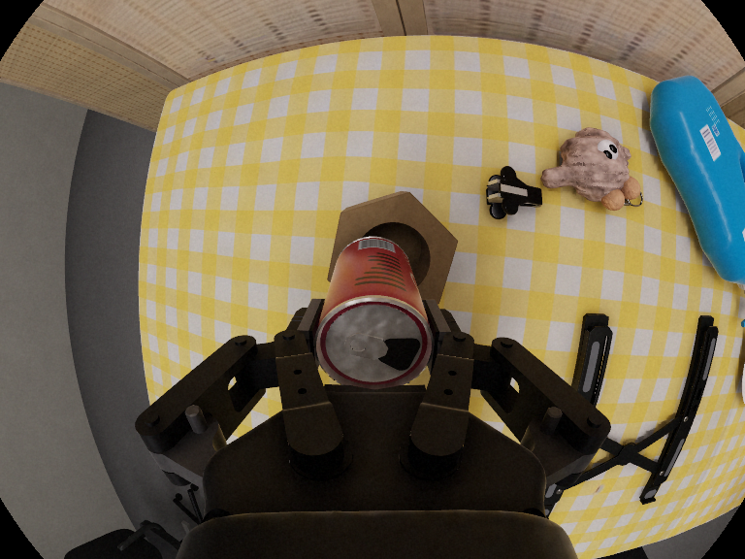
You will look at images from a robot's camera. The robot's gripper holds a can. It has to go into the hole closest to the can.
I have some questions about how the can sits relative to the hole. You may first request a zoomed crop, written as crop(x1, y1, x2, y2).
crop(240, 200, 450, 410)
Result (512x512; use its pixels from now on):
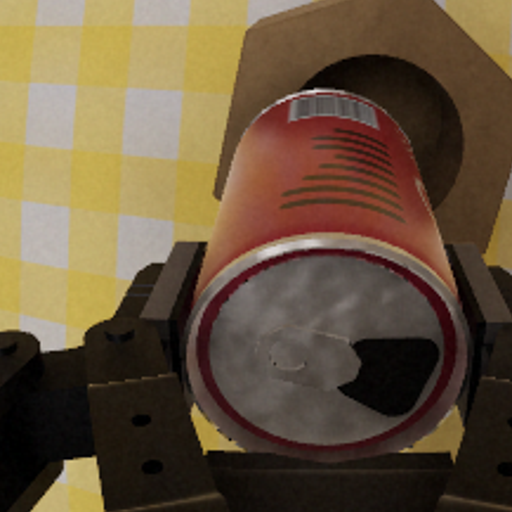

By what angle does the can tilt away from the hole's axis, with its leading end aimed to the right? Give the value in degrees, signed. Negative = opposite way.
0.4

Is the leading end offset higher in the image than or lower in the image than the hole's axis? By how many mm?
Lower, 6.4 mm

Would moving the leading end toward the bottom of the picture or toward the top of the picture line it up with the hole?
Up

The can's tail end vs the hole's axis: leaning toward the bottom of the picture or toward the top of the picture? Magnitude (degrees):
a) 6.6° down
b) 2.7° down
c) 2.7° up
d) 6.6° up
a
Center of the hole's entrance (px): [372, 147]
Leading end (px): [324, 175]
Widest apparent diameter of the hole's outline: 185 px
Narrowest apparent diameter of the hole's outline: 179 px
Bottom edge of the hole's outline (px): [370, 235]
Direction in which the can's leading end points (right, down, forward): [0.00, -0.41, 0.91]

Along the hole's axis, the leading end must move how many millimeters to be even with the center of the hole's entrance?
Unclear when looking along the axis: about 0 to 14 mm. A side view would help.
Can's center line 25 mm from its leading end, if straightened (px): [325, 204]
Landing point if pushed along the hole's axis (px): [323, 169]
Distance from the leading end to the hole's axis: 15.2 mm
